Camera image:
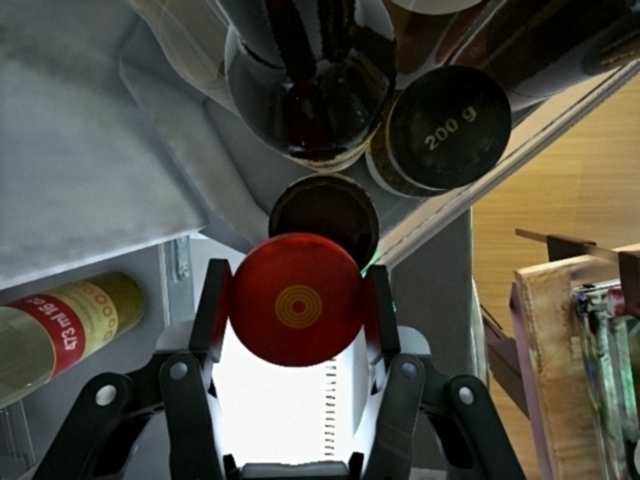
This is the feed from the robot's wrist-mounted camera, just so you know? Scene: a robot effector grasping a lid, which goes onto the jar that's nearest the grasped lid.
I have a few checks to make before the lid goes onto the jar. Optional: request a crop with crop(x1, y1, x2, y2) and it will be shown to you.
crop(140, 150, 450, 460)
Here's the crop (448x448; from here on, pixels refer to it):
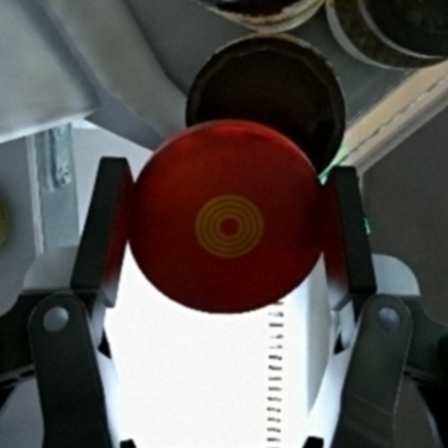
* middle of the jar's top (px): (262, 122)
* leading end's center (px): (229, 212)
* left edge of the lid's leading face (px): (131, 216)
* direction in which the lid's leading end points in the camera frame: [-0.08, -0.21, 0.97]
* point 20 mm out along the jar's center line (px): (257, 131)
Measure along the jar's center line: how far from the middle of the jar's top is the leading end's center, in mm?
Hard to tell when looking along the axis: about 11 to 28 mm. A look from the side would help.
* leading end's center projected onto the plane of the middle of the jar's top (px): (238, 190)
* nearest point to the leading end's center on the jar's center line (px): (256, 132)
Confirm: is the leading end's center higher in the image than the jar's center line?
no
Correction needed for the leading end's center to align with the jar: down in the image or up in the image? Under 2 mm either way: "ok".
up
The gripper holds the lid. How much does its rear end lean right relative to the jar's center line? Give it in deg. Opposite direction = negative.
+10
